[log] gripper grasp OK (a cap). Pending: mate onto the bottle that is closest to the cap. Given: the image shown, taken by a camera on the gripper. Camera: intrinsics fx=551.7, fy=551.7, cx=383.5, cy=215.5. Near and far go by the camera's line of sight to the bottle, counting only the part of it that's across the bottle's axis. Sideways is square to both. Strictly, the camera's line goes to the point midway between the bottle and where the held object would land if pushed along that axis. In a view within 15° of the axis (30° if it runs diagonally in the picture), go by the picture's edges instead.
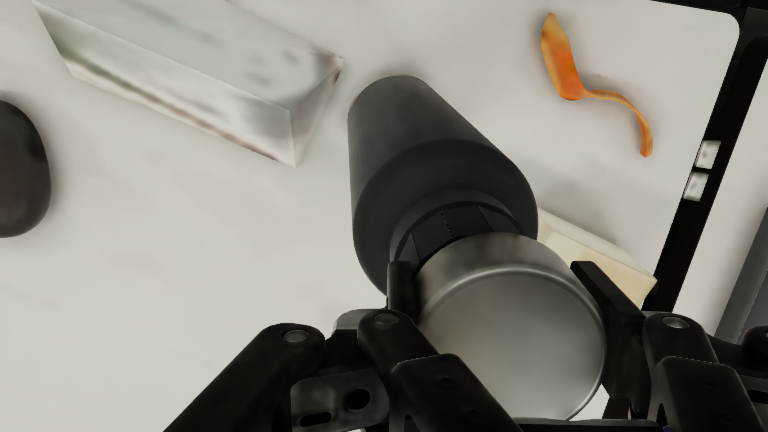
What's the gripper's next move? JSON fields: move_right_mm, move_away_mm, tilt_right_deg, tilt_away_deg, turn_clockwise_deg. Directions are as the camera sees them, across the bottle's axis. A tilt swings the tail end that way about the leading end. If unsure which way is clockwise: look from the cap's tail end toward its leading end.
{"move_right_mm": -1.9, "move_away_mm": -2.6, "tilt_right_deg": 4, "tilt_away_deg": 6, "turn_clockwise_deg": 0}
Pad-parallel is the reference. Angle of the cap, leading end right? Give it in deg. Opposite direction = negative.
2
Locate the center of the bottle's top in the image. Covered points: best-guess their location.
[478, 300]
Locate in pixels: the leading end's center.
[492, 314]
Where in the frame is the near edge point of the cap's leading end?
[457, 239]
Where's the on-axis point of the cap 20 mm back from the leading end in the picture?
[505, 351]
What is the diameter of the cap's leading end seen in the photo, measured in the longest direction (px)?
177 px
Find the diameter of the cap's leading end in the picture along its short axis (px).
157 px
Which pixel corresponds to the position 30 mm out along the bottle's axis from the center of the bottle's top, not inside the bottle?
[507, 362]
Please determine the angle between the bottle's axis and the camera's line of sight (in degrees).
33°
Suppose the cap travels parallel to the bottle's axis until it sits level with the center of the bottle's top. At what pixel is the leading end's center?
[487, 304]
